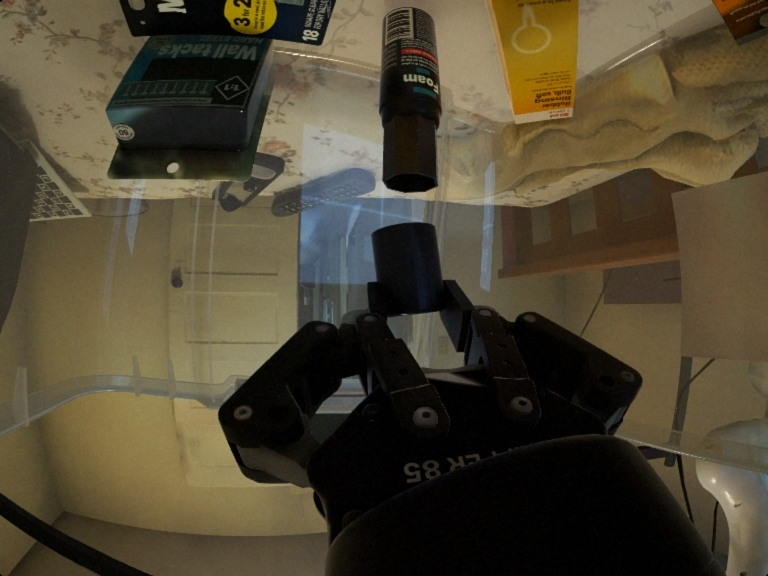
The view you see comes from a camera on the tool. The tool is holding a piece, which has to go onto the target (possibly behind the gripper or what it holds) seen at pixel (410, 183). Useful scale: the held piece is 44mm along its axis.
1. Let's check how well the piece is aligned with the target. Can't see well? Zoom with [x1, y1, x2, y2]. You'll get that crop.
[300, 150, 510, 360]
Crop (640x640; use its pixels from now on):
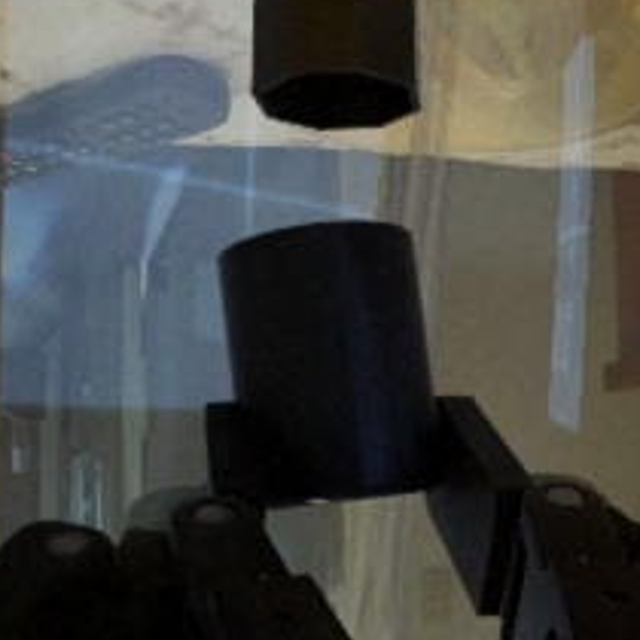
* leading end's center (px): [314, 249]
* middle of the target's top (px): [337, 101]
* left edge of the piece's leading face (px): [216, 261]
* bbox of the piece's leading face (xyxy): [216, 219, 412, 274]
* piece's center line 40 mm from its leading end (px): [343, 477]
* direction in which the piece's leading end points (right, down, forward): [-0.12, -0.99, 0.08]
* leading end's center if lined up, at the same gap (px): [337, 229]
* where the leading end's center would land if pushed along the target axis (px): [315, 130]

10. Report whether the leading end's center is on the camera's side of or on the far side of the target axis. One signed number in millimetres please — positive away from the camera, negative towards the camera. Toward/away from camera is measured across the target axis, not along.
14

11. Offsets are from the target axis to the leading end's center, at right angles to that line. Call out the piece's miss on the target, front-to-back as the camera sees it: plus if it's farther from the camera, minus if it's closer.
+14 mm

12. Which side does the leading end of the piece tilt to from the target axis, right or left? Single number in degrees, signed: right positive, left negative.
-8

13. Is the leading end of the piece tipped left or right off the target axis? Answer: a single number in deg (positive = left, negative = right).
8
